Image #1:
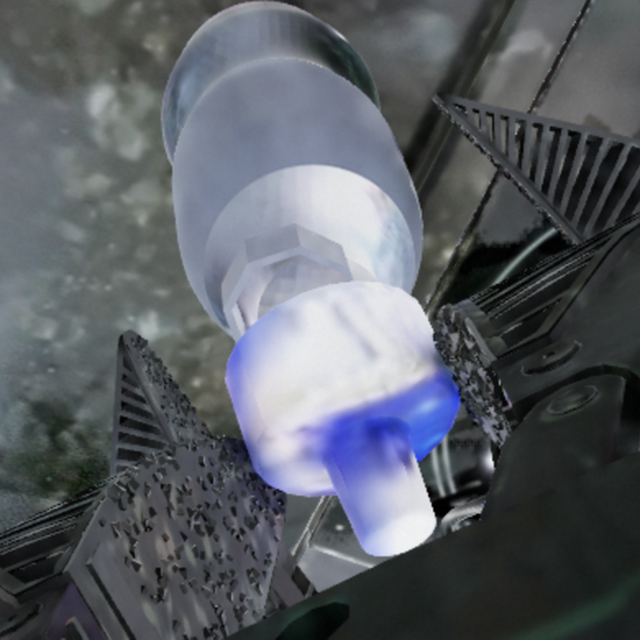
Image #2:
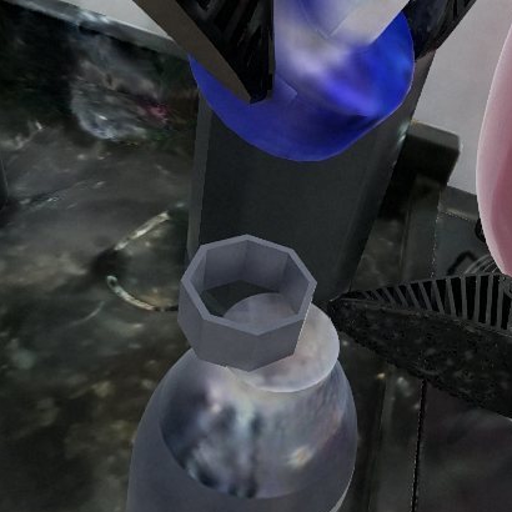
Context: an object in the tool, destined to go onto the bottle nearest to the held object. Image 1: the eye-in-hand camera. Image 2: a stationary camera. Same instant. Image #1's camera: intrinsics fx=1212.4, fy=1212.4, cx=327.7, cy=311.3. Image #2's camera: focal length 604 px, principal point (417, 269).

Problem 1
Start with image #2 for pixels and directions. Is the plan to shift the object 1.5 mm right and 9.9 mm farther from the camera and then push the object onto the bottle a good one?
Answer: No. That move goes the wrong way. Swing the object's rear end 20 degrees left and 23 degrees farther from the camera, pivoting on its leading end. Move the object 1.5 mm right and 9.9 mm closer to the camera. Then push it straight on.
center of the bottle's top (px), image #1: (294, 313)
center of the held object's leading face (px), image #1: (326, 351)
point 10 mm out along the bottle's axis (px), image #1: (299, 336)
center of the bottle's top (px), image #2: (252, 281)
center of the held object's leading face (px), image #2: (283, 72)
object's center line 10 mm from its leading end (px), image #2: (314, 37)
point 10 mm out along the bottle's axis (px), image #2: (259, 244)
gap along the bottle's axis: 38.0 mm
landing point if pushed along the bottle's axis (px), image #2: (251, 242)
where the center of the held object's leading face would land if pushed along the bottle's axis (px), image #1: (303, 259)
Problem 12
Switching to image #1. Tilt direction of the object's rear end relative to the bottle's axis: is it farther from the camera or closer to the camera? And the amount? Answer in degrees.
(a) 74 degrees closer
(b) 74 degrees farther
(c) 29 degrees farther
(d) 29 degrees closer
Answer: c
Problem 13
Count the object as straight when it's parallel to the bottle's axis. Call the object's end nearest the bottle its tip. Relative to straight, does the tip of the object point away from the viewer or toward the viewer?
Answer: toward
